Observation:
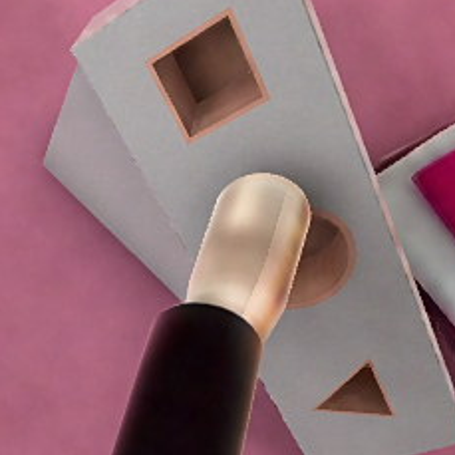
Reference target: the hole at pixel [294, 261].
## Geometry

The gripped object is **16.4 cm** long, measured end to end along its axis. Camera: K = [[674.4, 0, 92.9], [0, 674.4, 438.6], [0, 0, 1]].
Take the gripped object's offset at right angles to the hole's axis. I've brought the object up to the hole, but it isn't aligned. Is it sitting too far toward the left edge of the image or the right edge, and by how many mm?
The left edge, 8 mm
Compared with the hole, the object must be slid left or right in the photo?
Right
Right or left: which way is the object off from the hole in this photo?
It's off to the left.
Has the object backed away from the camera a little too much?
No
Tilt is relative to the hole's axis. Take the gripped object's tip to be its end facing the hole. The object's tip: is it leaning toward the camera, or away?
toward
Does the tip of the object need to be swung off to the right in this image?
No.
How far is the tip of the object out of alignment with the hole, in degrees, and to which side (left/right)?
9 degrees, right
